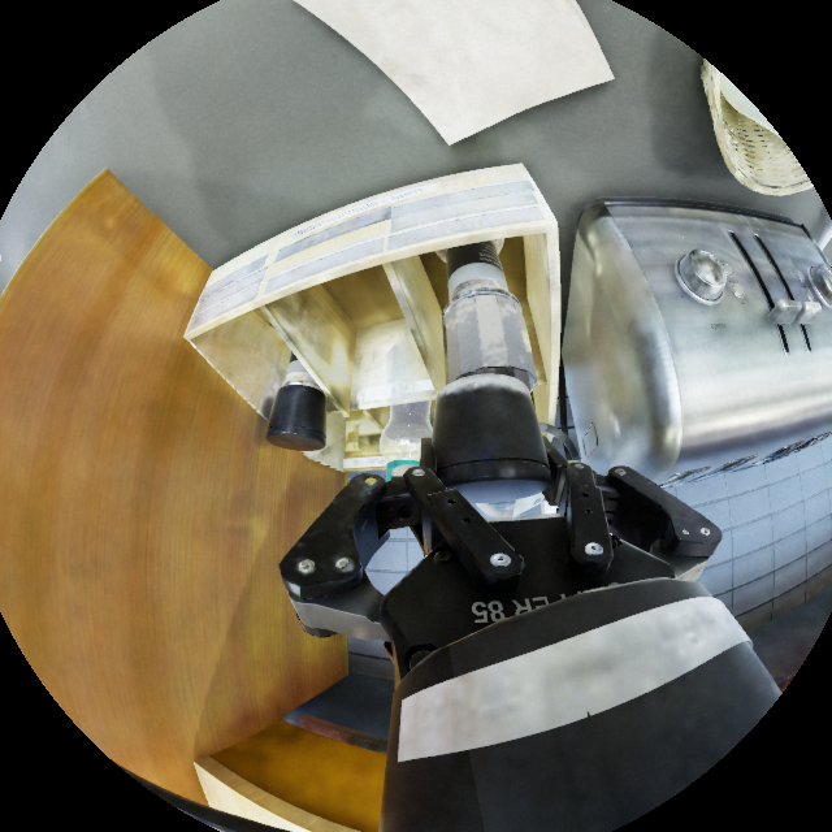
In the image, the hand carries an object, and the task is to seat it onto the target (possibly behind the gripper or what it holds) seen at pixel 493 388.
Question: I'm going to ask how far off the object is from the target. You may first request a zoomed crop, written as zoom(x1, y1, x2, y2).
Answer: zoom(360, 290, 580, 510)
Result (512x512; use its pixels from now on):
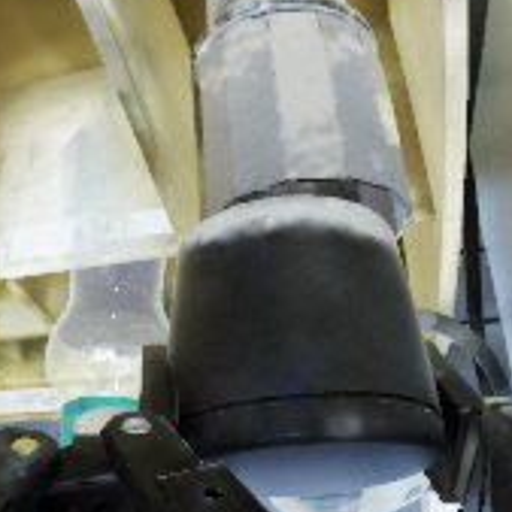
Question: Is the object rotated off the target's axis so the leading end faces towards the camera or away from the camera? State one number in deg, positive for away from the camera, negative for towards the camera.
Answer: 3
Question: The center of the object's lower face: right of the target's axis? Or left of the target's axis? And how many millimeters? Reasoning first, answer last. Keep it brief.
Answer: Leading end at (286, 251), target at (310, 228)
Gap along the axis ≈ 6.8 mm
Pushed straight on, it lands at (283, 225)
Its miss has a component of 26.2 px left
Scale that way ≈ 4.22 px/mm
Offset = 26.2 / 4.22 = 6.2 mm
Final answer: 6.2 mm left
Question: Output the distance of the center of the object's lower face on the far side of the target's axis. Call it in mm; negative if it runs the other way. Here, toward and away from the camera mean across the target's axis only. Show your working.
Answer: Leading end at (286, 251), target at (310, 228)
Gap along the axis ≈ 6.8 mm
Pushed straight on, it lands at (283, 225)
Its miss has a component of 6.6 px towards the camera
Scale that way ≈ 1.86 px/mm
Offset = 6.6 / 1.86 = 3.5 mm
Final answer: -3.5
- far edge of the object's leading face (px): (292, 296)
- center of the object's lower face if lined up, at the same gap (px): (313, 255)
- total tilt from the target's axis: 3°
